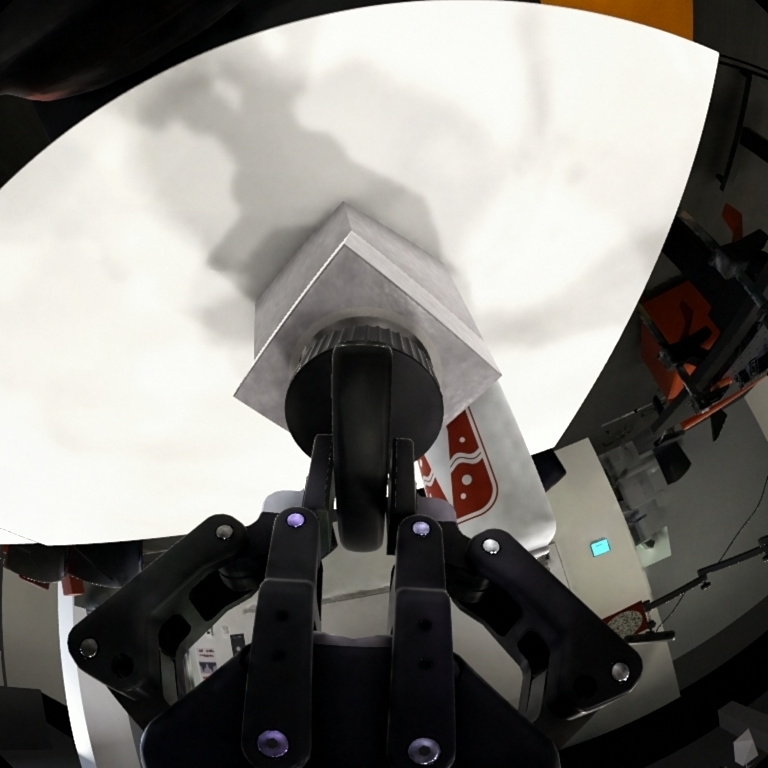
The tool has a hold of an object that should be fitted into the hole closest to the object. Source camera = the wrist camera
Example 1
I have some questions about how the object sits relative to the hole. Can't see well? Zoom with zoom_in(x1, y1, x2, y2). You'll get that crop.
zoom_in(130, 200, 530, 600)
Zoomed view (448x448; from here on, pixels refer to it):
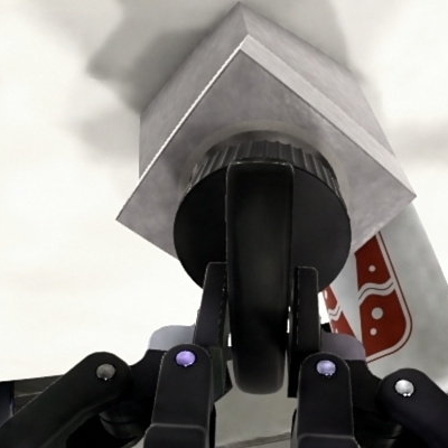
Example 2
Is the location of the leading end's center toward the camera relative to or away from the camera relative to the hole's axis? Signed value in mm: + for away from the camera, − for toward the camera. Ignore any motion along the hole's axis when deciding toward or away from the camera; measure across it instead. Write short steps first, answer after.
Leading end at [263, 215], hole at [263, 201]
Gap along the axis ≈ 18.9 mm
Pushed straight in, it lands at [264, 192]
Its miss has a component of 9.2 px toward the camera
Scale that way ≈ 1.84 px/mm
Offset = 9.2 / 1.84 = 5.0 mm
=> -5.0
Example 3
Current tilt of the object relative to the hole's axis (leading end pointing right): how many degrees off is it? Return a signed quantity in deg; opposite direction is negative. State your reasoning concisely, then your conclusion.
Leading end at [263, 215]
50 mm back along its center line: [259, 292]
If it were straight, that would be at [256, 298]
The difference has a component of 2.4 px right
At about 3.08 px/mm, that's 2.4 / 3.08 = 0.8 mm
Its rear end leans asin(0.8 / 50) = 1° that way, so its leading end points left
=> -1
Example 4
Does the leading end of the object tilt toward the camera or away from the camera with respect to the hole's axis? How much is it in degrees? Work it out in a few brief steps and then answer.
If it were straight, the object would be seen about 33° from end-on
It's seen about 30° from end-on
Its rear end leans 33 - 30 = 3° toward the camera, so its leading end points away from the camera
=> away, 3°
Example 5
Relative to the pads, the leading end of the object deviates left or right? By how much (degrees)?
left, 1°
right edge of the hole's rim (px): [339, 208]
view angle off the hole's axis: 31°
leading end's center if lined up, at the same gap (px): [261, 224]
